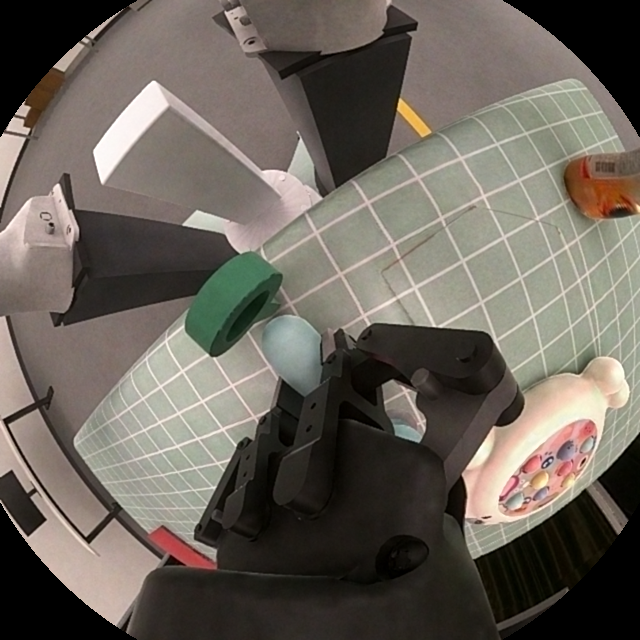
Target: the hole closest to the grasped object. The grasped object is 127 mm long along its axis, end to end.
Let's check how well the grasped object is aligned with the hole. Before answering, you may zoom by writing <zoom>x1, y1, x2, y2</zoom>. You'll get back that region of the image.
<zoom>170, 220, 360, 410</zoom>
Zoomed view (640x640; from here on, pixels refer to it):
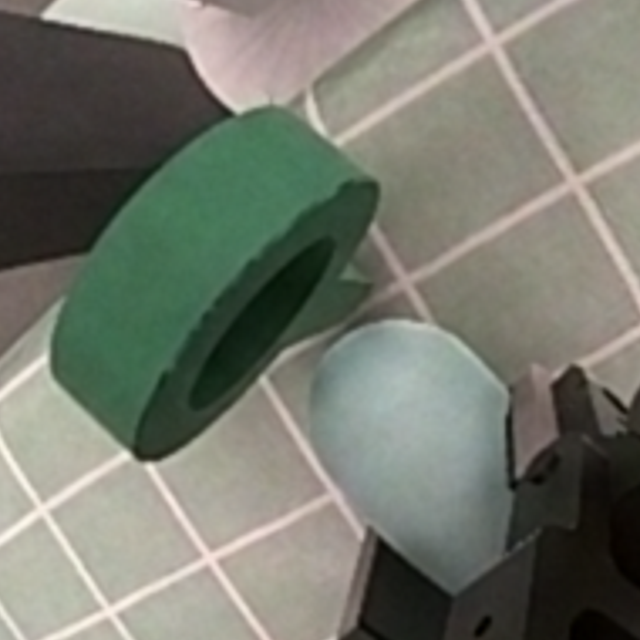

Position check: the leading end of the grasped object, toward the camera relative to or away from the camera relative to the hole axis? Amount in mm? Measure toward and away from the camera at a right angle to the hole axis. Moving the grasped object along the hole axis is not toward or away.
Hard to tell from this view: probably between 4.0 mm toward and 8.0 mm away. A closer look or another angle would help.

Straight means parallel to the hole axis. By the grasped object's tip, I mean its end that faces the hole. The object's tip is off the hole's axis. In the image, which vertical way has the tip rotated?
Up

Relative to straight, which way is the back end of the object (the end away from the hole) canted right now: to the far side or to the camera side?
Camera side

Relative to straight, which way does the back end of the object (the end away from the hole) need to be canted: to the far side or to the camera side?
Far side
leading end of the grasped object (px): (337, 344)
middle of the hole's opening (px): (263, 325)
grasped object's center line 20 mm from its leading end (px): (415, 433)
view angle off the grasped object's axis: 78°
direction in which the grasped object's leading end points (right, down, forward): [-0.67, -0.74, 0.09]
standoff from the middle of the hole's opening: 11.0 mm
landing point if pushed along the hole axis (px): (288, 303)
